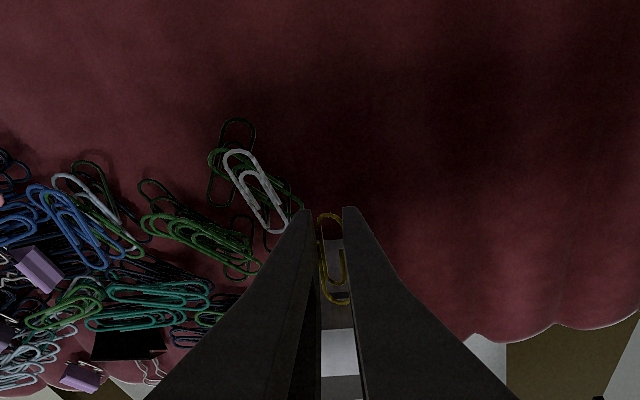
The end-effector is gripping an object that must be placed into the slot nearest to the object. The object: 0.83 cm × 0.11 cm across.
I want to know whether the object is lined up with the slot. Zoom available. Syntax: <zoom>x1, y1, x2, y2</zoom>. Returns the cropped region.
<zoom>270, 170, 430, 330</zoom>
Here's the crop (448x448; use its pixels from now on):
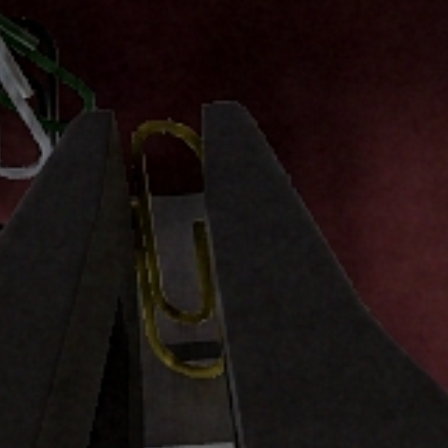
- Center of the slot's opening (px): (211, 349)
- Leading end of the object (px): (193, 375)
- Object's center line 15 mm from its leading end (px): (177, 255)
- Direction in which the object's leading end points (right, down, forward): [0.11, 0.81, 0.57]
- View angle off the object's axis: 42 degrees
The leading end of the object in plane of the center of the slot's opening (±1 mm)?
Yes
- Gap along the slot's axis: 0.7 mm
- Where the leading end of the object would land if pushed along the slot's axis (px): (193, 380)
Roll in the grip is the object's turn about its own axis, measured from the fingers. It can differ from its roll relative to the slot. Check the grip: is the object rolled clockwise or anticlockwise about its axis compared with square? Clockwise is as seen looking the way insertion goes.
Clockwise
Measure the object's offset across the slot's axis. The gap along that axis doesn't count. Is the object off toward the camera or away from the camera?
toward the camera
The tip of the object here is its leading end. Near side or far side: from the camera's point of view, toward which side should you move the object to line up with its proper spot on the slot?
Far side
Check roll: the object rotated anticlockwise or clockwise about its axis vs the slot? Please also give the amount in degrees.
23 degrees clockwise
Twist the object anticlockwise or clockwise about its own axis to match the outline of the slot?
Anticlockwise
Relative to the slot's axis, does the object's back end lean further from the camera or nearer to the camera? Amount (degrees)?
5 degrees further
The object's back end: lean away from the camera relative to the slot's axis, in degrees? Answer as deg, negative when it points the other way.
+5
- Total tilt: 5 degrees
